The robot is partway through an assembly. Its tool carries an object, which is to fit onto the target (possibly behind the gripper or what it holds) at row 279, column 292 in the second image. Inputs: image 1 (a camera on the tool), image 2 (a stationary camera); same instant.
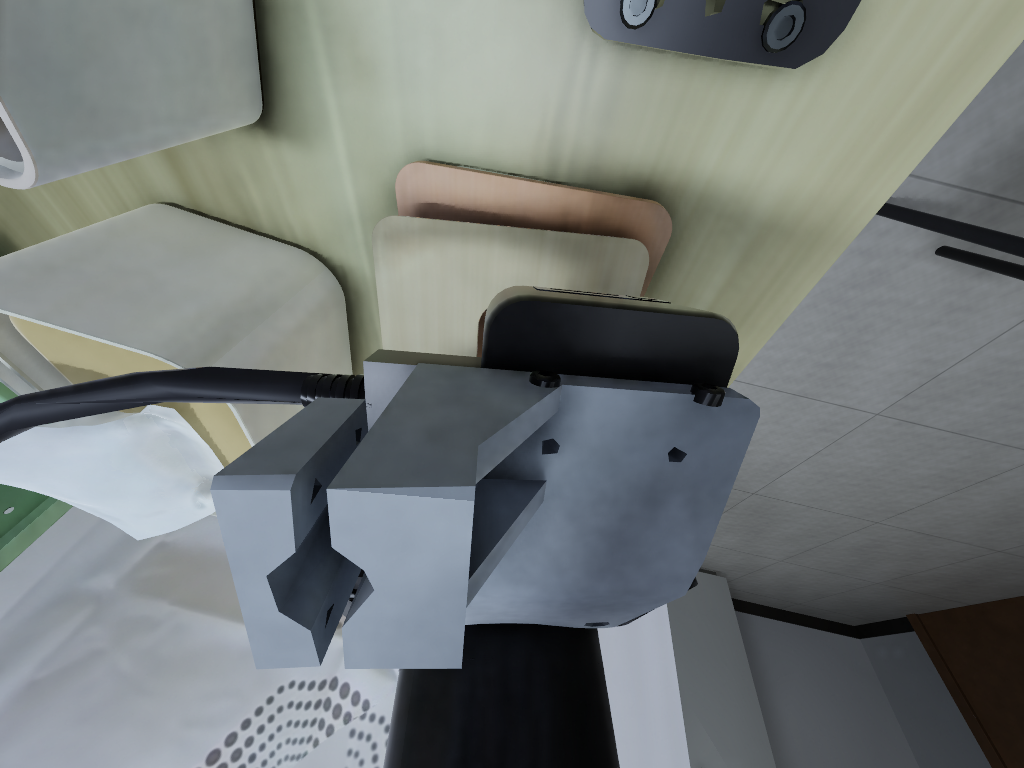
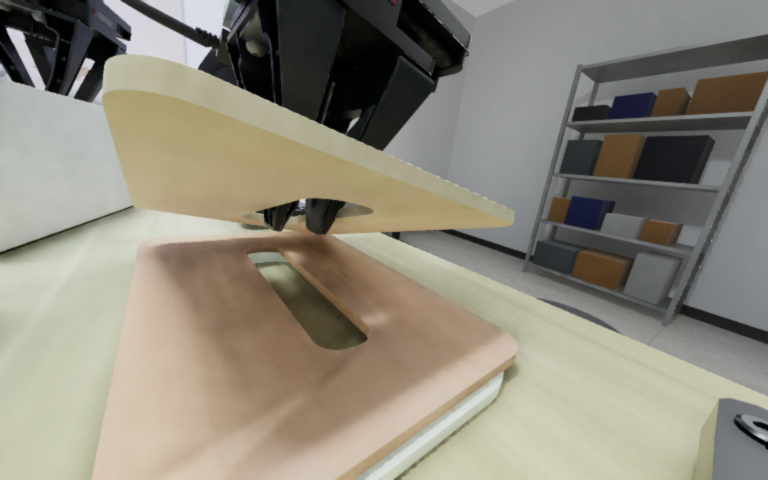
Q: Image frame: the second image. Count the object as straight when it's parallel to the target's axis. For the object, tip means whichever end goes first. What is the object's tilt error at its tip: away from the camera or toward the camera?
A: The tip is off by 19° toward the camera.
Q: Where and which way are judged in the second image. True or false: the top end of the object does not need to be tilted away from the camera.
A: True
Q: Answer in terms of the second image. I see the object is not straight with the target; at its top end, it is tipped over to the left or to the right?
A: It is tipped to the right.
